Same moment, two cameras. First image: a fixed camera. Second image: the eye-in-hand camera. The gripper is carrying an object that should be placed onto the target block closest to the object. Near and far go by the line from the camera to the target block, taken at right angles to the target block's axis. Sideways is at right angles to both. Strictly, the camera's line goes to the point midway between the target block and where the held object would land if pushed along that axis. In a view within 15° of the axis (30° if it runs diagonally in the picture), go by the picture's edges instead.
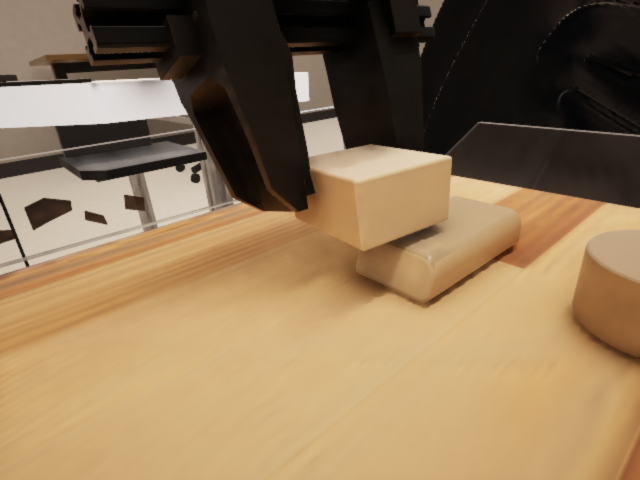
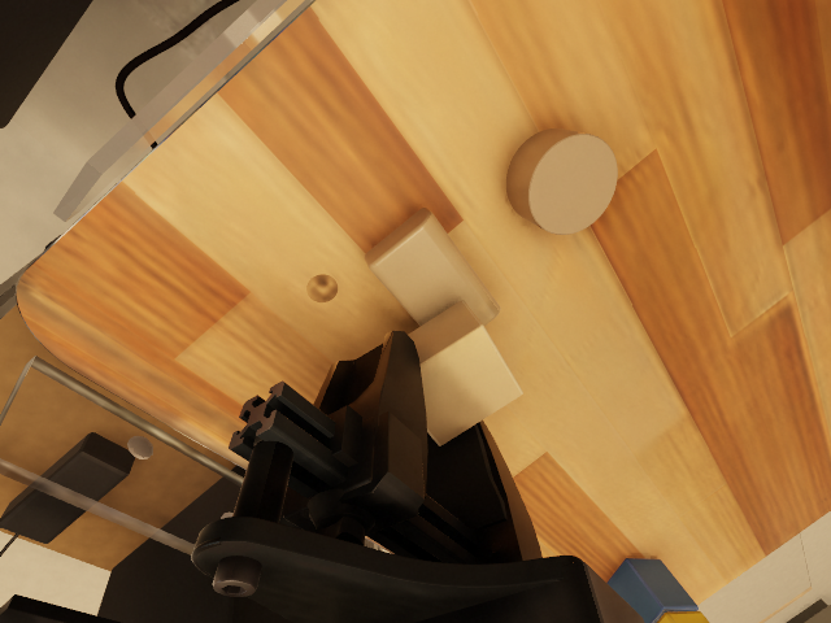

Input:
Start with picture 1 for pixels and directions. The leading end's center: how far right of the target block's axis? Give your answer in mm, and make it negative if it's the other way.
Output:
-19.6

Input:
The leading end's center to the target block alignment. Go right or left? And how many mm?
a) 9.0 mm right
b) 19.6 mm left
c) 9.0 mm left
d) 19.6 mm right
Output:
d

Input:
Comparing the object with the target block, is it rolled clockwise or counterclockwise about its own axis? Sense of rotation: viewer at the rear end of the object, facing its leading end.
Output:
clockwise

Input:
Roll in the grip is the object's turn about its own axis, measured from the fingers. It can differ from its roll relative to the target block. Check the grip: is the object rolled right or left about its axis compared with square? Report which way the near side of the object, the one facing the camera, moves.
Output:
left

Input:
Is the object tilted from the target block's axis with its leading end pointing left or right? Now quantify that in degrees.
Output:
right, 1°

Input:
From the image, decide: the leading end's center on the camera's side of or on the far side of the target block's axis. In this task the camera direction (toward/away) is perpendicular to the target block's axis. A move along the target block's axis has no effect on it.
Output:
camera's side

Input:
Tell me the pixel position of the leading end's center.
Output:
(368, 219)

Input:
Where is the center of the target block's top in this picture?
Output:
(444, 219)

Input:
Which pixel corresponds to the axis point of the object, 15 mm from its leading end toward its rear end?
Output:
(366, 162)

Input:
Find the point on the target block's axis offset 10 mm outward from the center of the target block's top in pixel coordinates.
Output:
(447, 183)

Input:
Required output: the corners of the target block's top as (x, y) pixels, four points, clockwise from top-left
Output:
(363, 232), (452, 193), (519, 208), (432, 257)

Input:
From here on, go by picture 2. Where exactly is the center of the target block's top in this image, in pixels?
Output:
(439, 293)

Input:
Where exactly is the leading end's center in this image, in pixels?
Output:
(441, 357)

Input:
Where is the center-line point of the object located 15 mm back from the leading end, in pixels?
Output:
(457, 386)

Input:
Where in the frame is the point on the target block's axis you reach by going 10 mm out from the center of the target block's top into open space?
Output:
(451, 308)

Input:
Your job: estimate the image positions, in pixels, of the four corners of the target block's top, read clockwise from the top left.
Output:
(368, 267), (429, 217), (501, 315), (448, 357)

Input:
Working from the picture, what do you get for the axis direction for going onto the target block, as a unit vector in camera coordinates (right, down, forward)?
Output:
[-0.27, -0.44, 0.86]

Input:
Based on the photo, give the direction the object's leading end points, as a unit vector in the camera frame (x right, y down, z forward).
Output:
[-0.25, -0.45, 0.86]

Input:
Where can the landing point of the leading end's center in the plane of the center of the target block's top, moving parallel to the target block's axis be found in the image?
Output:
(439, 353)

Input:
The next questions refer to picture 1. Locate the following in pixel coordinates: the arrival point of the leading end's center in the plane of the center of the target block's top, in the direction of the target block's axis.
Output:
(368, 227)

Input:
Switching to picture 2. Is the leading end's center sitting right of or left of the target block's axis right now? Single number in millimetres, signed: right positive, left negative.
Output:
-10.0
